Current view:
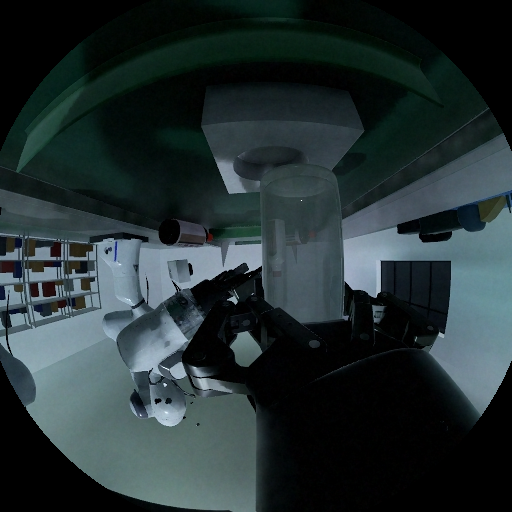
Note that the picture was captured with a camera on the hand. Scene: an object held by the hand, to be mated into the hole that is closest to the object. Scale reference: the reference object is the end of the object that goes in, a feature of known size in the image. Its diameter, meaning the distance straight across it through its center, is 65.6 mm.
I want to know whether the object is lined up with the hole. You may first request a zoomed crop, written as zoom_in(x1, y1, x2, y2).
zoom_in(130, 60, 440, 370)
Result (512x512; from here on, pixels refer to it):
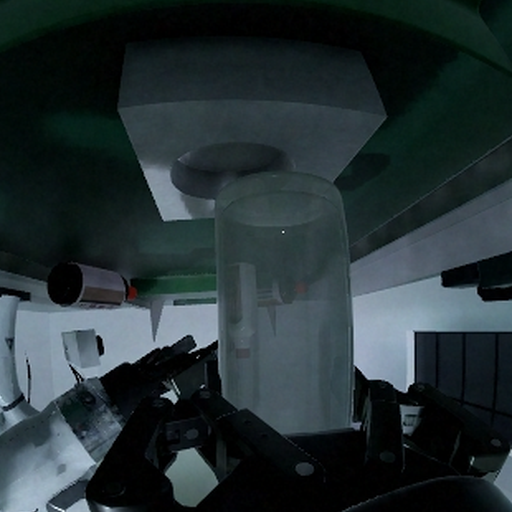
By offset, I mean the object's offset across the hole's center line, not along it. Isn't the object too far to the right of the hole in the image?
Yes
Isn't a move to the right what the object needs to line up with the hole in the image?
No
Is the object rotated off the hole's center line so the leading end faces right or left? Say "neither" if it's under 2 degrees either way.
neither
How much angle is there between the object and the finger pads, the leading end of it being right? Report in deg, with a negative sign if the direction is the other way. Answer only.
-1
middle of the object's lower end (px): x=277, y=198
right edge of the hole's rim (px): x=296, y=171
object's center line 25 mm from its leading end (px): x=280, y=243
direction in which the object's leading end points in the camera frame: [-0.03, -1.00, 0.02]
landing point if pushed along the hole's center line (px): x=274, y=173
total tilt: 1 degree
